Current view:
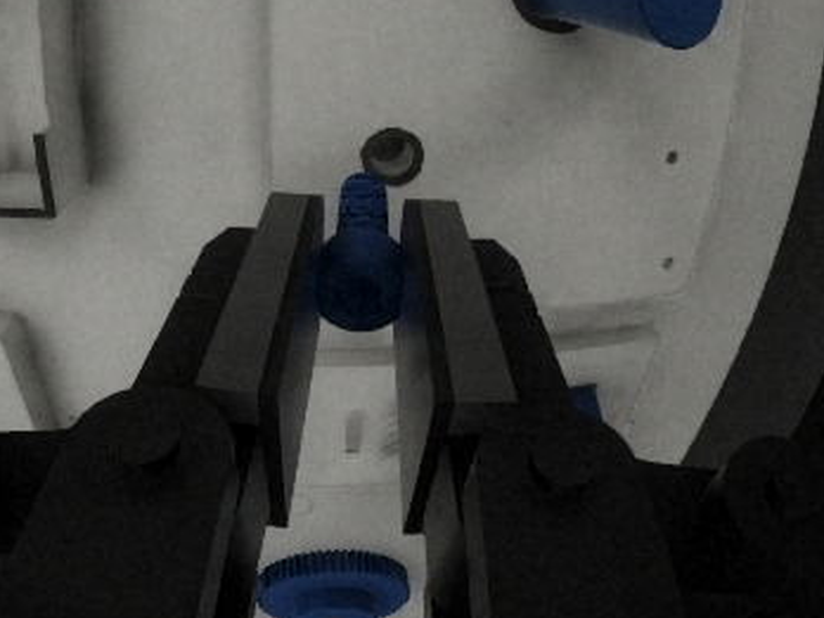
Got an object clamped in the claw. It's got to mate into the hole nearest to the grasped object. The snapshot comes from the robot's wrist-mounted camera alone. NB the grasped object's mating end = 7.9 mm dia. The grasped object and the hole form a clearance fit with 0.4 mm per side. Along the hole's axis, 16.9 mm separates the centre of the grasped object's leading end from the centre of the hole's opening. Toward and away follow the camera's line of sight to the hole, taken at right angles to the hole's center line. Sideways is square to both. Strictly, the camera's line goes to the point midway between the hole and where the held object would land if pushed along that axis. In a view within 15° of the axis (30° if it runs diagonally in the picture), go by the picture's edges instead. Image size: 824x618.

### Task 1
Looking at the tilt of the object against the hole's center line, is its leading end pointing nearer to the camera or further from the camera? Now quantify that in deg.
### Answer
Nearer, 4°
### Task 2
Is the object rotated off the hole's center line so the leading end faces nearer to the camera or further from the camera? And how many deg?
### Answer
Nearer, 4°
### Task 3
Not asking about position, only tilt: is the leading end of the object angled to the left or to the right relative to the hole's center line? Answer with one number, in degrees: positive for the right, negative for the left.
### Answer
8
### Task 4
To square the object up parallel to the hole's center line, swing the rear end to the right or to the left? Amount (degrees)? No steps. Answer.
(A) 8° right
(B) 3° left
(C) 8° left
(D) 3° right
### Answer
A
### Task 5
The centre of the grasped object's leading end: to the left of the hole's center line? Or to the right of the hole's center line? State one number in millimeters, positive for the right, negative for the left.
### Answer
-7.3
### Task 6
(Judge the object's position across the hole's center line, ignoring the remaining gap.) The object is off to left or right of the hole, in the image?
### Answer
Left
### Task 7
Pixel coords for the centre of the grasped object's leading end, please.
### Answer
[363, 192]
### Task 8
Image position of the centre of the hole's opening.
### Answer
[393, 157]
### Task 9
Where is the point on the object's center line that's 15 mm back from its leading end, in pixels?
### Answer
[362, 242]
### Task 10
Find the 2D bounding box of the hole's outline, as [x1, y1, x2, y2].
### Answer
[371, 136, 414, 177]
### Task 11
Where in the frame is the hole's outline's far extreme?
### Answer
[399, 176]
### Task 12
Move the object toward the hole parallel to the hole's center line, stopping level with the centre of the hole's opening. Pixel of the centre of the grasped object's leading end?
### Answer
[355, 159]
